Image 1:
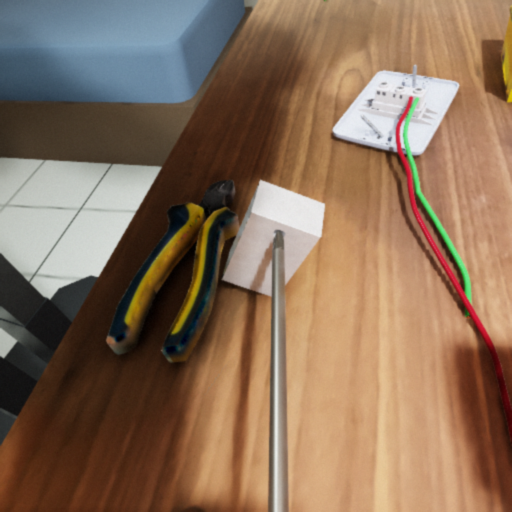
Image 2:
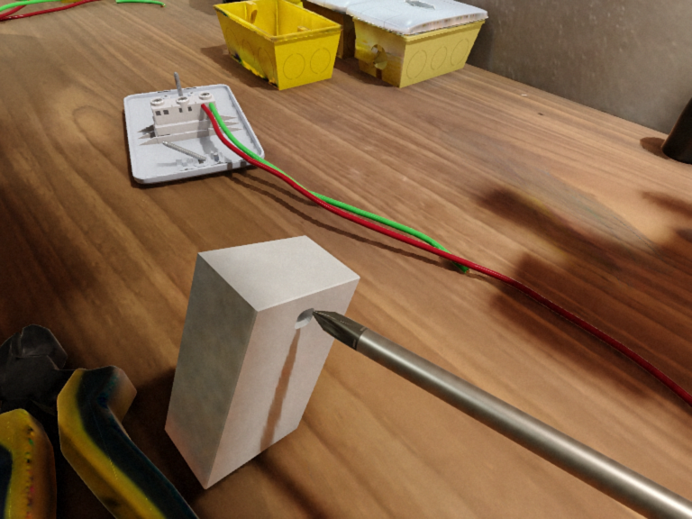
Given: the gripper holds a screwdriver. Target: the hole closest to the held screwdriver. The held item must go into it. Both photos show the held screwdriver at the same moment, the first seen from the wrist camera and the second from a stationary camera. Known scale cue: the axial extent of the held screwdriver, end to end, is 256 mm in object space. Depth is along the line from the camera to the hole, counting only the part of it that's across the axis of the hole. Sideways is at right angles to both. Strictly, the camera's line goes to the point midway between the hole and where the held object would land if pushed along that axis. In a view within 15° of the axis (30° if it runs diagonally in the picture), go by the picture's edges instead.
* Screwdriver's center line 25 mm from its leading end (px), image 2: (401,361)
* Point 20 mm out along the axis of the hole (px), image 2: (359,368)
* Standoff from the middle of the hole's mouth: 3.1 mm
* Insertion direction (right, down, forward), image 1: [0.19, -0.77, 0.60]
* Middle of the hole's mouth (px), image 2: (304,318)
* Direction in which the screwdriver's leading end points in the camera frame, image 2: [-0.81, -0.37, 0.46]

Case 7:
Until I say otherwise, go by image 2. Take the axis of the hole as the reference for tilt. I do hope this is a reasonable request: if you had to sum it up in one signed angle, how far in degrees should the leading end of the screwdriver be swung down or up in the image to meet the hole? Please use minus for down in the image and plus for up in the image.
+11°
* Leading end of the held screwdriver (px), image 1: (278,231)
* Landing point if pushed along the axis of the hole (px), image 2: (305,305)
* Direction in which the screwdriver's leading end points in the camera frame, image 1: [0.04, -0.71, 0.71]
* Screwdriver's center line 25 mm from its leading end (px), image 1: (278,268)
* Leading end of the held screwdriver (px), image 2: (313,312)
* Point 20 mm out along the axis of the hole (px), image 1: (272,264)

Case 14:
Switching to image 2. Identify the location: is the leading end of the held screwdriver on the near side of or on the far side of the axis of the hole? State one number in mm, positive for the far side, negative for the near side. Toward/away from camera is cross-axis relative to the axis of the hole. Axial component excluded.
-4.5

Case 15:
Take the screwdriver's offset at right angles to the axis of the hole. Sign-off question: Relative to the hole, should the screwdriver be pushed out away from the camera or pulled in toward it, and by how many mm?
Out away from the camera, 4.5 mm
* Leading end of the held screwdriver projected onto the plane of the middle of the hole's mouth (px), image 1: (279,227)
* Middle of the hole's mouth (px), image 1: (279,234)

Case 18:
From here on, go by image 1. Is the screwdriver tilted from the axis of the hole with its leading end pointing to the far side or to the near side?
Far side

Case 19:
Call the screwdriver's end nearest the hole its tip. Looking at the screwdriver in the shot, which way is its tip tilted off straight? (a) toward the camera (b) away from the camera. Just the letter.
b
